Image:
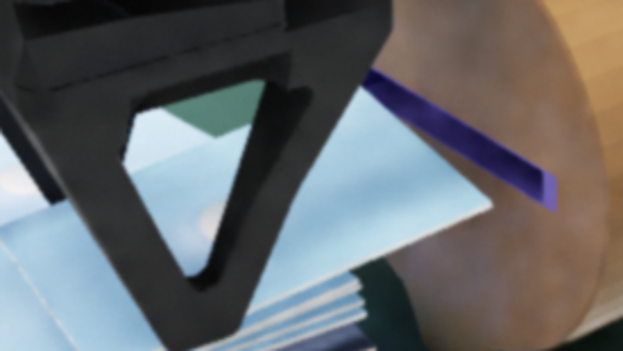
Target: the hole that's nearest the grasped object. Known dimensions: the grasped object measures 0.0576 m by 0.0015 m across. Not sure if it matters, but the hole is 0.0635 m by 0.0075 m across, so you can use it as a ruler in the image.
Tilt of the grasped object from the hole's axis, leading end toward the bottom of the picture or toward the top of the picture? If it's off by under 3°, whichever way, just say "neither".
neither

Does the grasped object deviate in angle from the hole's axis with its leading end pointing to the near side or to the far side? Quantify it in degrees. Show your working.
If it were straight, the grasped object would be seen about 59° from end-on
It's seen about 69° from end-on
Its rear end leans 69 - 59 = 10° to the far side, so its leading end points to the near side
So: Near side, 10°
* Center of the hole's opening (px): (445,127)
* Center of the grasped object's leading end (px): (421,141)
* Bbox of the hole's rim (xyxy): [356, 59, 543, 203]
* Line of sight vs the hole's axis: 58°
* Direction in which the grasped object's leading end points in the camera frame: [0.88, -0.36, 0.32]
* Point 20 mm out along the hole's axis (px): (368,158)
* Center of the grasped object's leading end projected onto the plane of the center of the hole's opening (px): (446,131)
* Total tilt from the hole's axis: 11°
